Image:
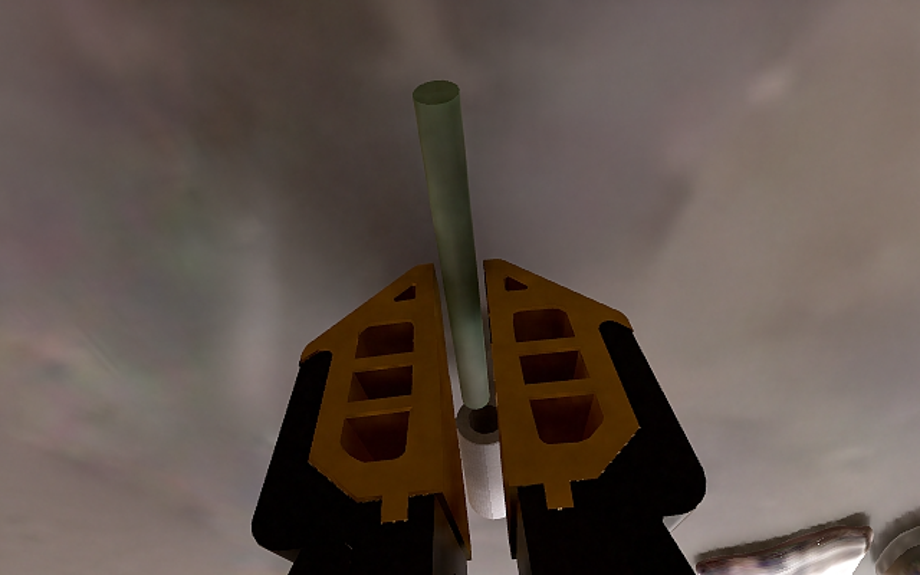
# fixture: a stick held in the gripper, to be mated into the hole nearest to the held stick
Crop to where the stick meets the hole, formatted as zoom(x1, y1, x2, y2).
zoom(370, 300, 530, 460)
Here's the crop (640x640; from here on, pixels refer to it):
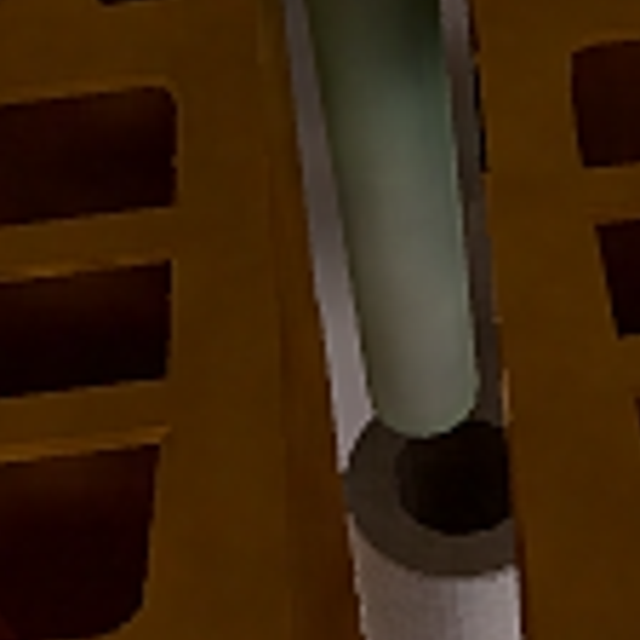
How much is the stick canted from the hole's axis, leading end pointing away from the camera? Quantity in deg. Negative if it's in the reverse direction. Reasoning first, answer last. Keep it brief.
If it were straight, the stick would be seen about 38° from end-on
It's seen about 32° from end-on
Its back end leans 38 - 32 = 6° closer to the camera, so its leading end points farther from the camera
=> 6
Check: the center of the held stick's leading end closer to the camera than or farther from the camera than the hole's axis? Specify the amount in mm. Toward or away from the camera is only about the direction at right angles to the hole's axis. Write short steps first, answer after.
Leading end at [422, 387], hole at [461, 475]
Gap along the axis ≈ 8.7 mm
Pushed straight in, it lands at [431, 459]
Its miss has a component of 19.0 px farther from the camera
Scale that way ≈ 11.19 px/mm
Offset = 19.0 / 11.19 = 1.7 mm
=> farther, 1.7 mm
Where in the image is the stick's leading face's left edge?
[368, 394]
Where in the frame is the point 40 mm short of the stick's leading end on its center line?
[376, 30]
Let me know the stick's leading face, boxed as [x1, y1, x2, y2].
[368, 340, 477, 436]
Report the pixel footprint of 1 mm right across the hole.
13.4
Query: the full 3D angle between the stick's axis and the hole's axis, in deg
6 degrees
